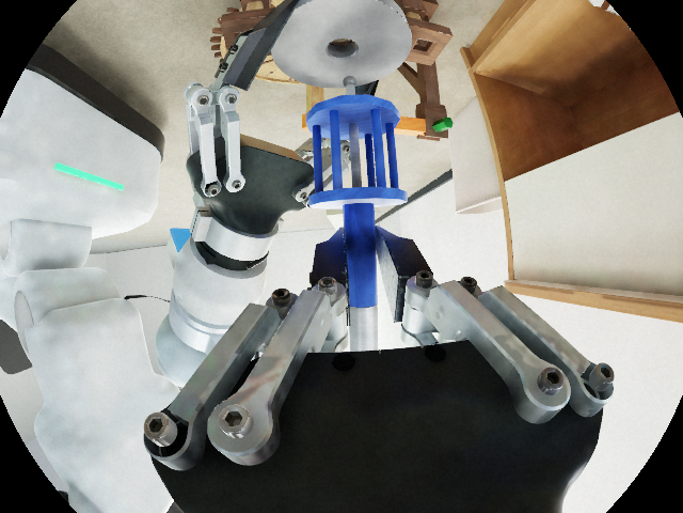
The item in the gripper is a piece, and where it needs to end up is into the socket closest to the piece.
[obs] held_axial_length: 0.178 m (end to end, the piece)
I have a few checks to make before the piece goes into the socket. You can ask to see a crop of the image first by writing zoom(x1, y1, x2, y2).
zoom(290, 20, 400, 130)
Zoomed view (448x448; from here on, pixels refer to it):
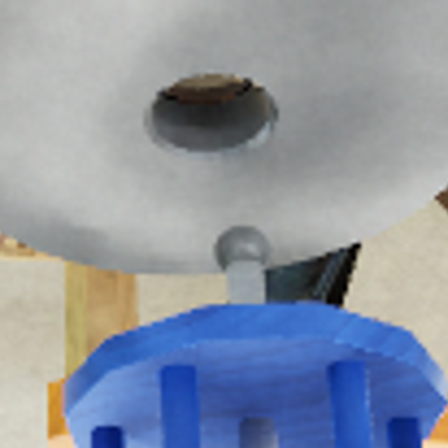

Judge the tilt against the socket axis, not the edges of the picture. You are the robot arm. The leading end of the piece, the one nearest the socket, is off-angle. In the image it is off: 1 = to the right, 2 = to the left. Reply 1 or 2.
1

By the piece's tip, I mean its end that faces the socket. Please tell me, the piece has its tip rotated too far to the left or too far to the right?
Too far to the right.

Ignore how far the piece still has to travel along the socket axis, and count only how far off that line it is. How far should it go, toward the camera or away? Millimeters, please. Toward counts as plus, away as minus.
+9 mm

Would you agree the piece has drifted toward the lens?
No

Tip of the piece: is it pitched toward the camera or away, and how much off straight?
Toward, 6°

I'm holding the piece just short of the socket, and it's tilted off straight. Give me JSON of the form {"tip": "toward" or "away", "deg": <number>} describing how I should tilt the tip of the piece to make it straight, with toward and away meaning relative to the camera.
{"tip": "away", "deg": 6}

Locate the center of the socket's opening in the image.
[211, 118]

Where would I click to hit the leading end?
[241, 229]

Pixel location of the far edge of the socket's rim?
[216, 157]

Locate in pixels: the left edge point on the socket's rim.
[148, 125]

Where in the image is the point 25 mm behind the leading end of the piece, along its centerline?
[252, 377]

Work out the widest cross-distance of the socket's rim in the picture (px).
126 px

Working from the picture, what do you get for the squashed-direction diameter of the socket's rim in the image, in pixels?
81 px

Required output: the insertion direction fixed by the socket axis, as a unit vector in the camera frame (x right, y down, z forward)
[-0.08, -1.00, 0.00]

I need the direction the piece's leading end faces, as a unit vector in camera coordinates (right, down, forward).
[-0.05, -0.99, -0.11]

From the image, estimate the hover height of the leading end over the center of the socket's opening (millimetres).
15 mm

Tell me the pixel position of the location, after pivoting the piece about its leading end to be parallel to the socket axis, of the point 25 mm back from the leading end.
[258, 368]

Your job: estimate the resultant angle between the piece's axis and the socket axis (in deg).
6°
